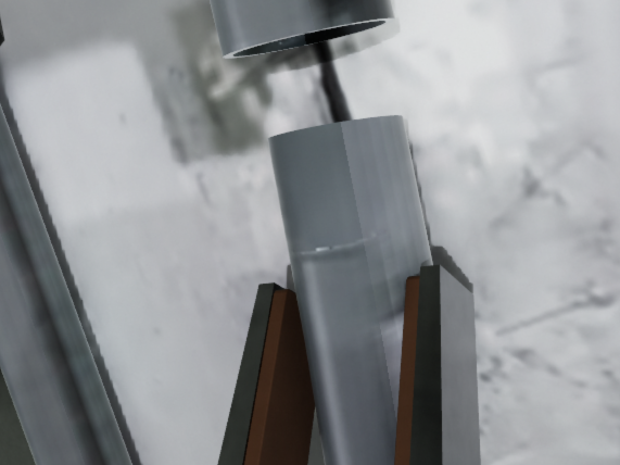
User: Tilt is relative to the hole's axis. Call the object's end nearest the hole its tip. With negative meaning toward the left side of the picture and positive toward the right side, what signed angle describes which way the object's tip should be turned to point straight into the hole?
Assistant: -3.7°
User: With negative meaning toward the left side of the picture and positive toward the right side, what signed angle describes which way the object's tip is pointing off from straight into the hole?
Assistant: +3.7°
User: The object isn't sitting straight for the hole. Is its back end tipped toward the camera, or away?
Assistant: Toward
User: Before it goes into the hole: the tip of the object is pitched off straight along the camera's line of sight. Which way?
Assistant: Away from the lens
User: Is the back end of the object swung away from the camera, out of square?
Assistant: No
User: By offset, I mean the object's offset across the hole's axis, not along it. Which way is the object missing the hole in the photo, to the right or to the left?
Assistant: It's missing it to the right.
